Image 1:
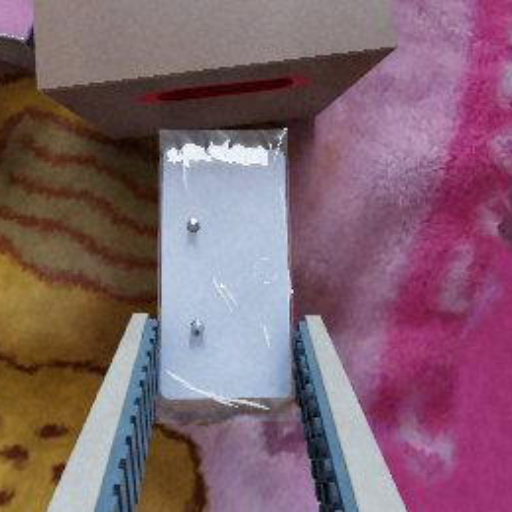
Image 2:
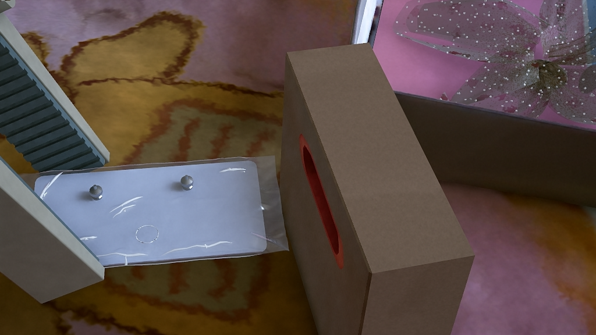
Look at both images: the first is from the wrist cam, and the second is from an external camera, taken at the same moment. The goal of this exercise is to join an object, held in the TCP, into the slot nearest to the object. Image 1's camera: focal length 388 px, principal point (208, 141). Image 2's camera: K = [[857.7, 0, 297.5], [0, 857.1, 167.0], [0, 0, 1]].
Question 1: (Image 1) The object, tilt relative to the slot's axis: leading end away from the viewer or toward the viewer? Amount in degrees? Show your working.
Leading end at (223, 128)
50 mm back along its center line: (224, 304)
If it were straight, that would be at (246, 304)
The difference has a component of 0.6 px away from the viewer
At about 0.94 px/mm, that's 0.6 / 0.94 = 0.6 mm
Its tail end leans asin(0.6 / 50) = 1° that way, so its leading end points toward the viewer
Final answer: Toward, 1°
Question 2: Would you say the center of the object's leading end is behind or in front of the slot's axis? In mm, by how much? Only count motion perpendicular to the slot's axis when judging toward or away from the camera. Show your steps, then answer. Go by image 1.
Image 1: leading end at (223, 128), slot at (225, 89)
Image 2: leading end at (281, 201), slot at (320, 196)
Let g be the gap along the axis, d the offset away from image 1's camera, and s the offset to the right in image 1
s ≈ -2.2 mm
In image 1 it looks 11.3 mm out along the axis: 0.96 g + 0.28 d = 11.3
In image 2 it looks -0.4 mm across the axis (down is positive): 0.7 d + 0.71 s = -0.4
Solving: g = 11.3 mm, d = 1.7 mm
Final answer: Behind, 1.7 mm
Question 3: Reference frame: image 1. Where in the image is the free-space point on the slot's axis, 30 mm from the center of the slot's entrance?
(238, 190)
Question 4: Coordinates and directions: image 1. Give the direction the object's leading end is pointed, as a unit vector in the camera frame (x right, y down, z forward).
[0.00, -0.99, 0.14]
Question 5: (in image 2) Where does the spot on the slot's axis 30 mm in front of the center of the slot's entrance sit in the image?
(222, 211)
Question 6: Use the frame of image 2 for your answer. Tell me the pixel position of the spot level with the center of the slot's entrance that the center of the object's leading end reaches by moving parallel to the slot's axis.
(317, 195)
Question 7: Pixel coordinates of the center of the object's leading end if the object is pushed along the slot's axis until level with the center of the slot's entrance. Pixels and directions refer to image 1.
(218, 92)
